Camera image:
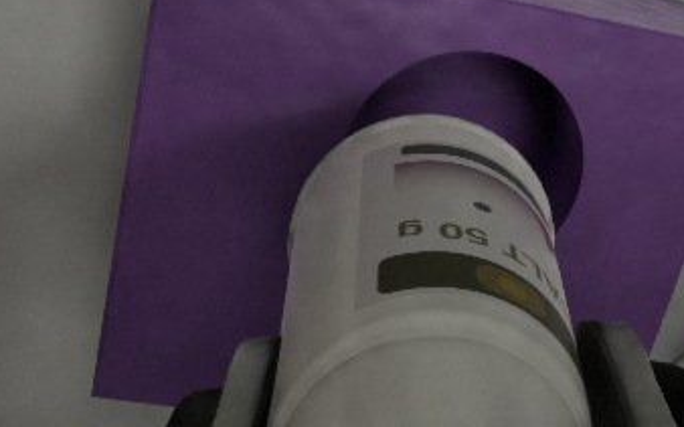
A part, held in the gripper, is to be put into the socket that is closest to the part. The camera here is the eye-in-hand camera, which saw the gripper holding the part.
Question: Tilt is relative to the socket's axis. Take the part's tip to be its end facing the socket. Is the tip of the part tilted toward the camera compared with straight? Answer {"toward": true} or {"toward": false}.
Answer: {"toward": false}
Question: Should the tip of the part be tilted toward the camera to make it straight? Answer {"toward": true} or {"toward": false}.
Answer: {"toward": true}
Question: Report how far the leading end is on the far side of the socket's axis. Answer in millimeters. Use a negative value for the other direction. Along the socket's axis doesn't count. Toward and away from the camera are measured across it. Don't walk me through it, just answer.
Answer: 3
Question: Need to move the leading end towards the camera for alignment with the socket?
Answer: Yes
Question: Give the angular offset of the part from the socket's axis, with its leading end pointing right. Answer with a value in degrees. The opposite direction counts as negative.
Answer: 3
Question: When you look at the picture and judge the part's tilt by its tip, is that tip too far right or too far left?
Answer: The tip is too far right.
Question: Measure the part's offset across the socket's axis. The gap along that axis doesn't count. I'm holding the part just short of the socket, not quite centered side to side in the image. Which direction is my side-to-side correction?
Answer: Rightward.
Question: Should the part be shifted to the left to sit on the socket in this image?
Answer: No
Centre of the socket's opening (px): x=462, y=171
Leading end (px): x=421, y=241
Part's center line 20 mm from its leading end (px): x=422, y=305
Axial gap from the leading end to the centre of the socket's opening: 15 mm
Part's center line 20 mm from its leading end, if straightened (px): x=432, y=315
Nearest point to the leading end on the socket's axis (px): x=473, y=213
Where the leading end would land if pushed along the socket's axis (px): x=415, y=197
